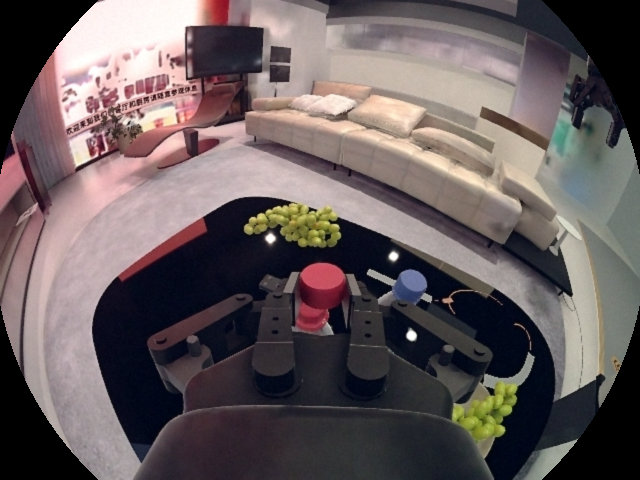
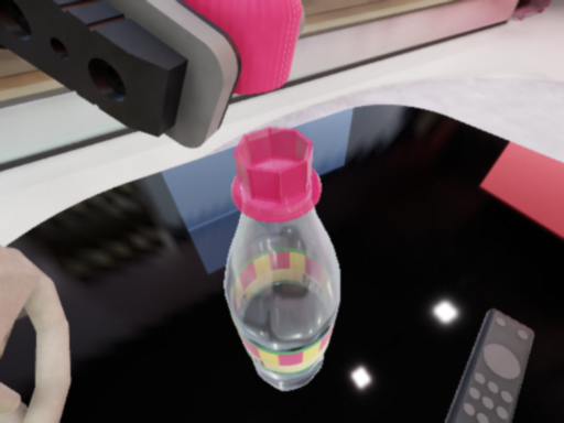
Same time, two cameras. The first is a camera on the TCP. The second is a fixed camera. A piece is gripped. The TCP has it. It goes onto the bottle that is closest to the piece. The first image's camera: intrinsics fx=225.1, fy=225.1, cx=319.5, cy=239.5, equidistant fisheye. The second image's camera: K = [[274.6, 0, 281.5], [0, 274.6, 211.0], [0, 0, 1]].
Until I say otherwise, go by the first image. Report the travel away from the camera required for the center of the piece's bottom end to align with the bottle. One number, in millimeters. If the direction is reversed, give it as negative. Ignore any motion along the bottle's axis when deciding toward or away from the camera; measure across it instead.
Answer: 7

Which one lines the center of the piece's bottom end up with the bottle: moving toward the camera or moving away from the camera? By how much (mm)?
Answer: away, 7 mm

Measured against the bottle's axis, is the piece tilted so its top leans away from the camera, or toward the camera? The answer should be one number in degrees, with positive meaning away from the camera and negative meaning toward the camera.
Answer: 11

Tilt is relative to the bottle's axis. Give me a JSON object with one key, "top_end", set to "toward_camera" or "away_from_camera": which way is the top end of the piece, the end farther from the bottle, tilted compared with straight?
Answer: {"top_end": "away_from_camera"}
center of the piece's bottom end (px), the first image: [322, 293]
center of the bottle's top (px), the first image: [310, 304]
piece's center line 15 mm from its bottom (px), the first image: [322, 276]
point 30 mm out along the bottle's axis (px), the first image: [312, 280]
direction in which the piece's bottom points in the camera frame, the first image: [-0.02, 0.87, 0.50]
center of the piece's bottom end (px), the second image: [225, 61]
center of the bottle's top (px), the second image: [273, 147]
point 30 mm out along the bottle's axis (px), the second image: [265, 37]
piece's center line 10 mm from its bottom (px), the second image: [226, 10]
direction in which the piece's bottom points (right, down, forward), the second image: [-0.17, 0.65, 0.74]
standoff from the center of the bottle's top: 26 mm
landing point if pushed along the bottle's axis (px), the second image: [242, 155]
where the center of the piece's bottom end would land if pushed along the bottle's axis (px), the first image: [319, 312]
